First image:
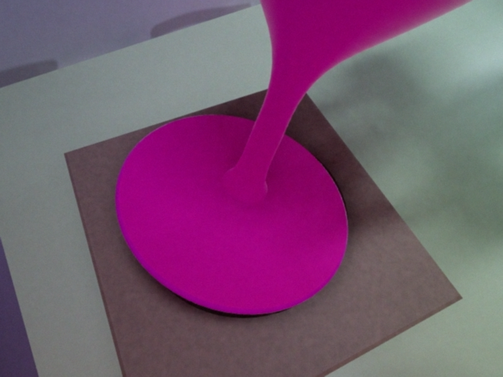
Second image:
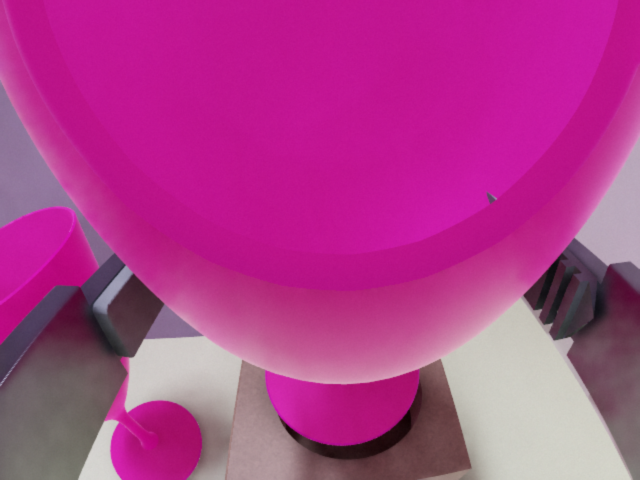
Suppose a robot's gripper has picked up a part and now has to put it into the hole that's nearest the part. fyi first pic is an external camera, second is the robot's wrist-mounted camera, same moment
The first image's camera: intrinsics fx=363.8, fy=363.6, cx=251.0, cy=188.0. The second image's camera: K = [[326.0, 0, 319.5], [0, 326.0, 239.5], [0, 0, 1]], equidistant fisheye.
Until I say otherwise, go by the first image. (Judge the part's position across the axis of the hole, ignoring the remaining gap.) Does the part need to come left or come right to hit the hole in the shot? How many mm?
Right, 1.8 mm

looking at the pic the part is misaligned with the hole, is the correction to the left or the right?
to the right

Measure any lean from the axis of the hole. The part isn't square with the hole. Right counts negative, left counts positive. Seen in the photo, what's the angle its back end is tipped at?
-13.9°

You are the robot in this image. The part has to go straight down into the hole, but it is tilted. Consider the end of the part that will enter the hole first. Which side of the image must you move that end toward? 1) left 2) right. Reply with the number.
2

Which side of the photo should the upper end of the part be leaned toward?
The left.

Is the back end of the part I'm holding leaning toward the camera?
No.

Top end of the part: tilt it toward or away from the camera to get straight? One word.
toward

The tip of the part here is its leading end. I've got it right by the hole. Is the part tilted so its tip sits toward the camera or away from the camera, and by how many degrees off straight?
Tip toward the camera, 6.7°

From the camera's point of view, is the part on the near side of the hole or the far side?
The near side.

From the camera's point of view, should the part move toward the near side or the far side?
Toward the far side.
